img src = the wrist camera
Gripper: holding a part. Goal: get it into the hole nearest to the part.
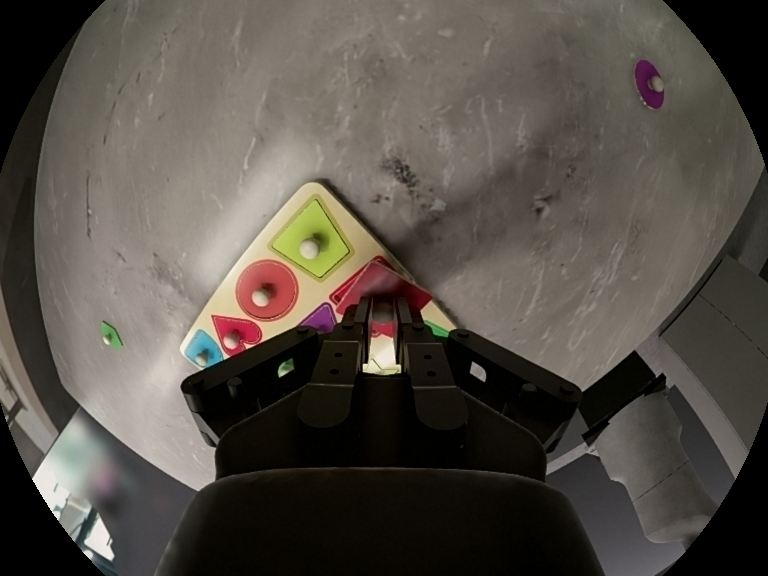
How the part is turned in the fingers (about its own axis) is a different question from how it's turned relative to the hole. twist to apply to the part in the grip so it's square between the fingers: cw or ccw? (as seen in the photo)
ccw

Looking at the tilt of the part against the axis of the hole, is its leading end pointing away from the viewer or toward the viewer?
Toward

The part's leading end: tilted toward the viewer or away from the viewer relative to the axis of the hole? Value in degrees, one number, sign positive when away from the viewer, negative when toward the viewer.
-8.9

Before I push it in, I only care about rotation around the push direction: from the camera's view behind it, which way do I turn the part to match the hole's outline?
Clockwise

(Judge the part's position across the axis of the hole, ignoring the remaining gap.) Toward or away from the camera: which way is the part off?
Toward the camera

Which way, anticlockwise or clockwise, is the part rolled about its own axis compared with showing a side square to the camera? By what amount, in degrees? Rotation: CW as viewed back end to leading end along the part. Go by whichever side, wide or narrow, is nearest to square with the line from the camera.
Clockwise, 32.9 deg
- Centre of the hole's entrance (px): x=376, y=300
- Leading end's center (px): x=383, y=301
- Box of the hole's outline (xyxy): [332, 258, 421, 335]
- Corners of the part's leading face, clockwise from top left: x=371, y=258, x=433, y=293, x=392, y=335, x=334, y=308
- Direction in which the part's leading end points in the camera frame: [0.01, -0.61, 0.79]
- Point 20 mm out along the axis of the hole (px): x=375, y=316
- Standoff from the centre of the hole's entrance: 23.4 mm
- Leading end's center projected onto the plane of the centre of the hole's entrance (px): x=383, y=282
